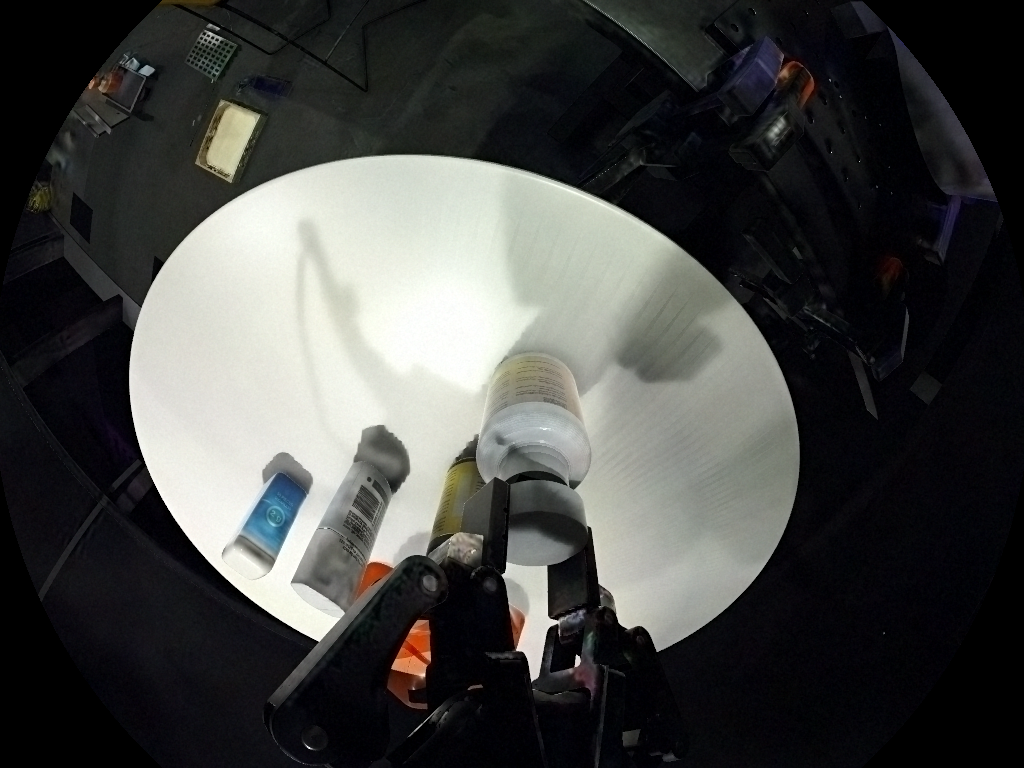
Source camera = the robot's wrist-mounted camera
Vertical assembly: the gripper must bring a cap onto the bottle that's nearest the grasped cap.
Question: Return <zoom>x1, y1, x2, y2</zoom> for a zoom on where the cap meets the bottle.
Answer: <zoom>490, 430, 620, 560</zoom>
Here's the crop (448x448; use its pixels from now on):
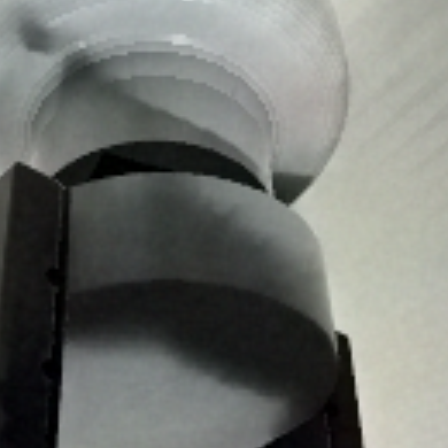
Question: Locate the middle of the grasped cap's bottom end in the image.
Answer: (156, 284)
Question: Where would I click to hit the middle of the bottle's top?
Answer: (152, 229)
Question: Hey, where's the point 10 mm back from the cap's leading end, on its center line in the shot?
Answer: (157, 354)
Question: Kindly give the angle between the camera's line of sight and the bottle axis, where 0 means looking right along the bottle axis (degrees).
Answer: 47°
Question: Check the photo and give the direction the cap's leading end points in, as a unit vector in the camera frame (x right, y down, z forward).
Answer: [0.03, -0.53, 0.85]
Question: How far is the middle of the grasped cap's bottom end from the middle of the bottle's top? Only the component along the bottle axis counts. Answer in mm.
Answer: 12.1 mm
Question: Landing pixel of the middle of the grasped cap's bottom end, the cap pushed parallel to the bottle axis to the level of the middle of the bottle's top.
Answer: (155, 210)
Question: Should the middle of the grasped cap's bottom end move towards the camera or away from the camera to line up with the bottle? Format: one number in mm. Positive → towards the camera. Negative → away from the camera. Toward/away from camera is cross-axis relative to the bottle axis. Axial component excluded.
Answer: -3.4
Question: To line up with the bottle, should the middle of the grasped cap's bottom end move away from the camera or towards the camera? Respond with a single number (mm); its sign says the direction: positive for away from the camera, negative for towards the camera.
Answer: 3.4
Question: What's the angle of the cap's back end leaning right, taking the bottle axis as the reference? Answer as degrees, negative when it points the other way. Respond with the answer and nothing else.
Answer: 0
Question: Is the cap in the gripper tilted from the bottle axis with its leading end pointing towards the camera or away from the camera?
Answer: towards
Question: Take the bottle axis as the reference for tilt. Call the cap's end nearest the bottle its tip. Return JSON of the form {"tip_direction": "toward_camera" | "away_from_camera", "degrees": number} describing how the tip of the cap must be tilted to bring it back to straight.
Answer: {"tip_direction": "away_from_camera", "degrees": 4}
